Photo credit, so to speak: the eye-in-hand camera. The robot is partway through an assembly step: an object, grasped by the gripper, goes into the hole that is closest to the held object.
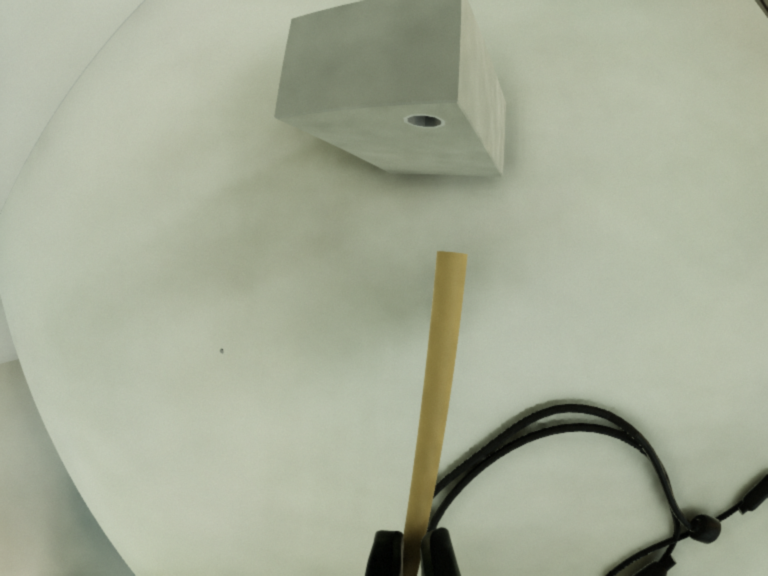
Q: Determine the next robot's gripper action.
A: Tilt the object's tail end 3 degrees away from the camera, pivoting on its leading end. Shift the object 8 mm left and 1 mm away from the camera. Then guide it straight in.
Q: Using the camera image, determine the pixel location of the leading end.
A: (452, 252)
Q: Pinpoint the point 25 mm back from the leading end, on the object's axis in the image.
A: (439, 368)
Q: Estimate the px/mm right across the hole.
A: 4.5
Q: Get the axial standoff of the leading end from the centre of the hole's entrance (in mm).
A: 29
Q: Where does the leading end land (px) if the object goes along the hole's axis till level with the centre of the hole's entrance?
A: (461, 123)
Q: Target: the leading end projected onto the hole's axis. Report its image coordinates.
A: (413, 249)
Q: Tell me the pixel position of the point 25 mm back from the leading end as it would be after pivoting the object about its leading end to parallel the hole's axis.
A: (439, 366)
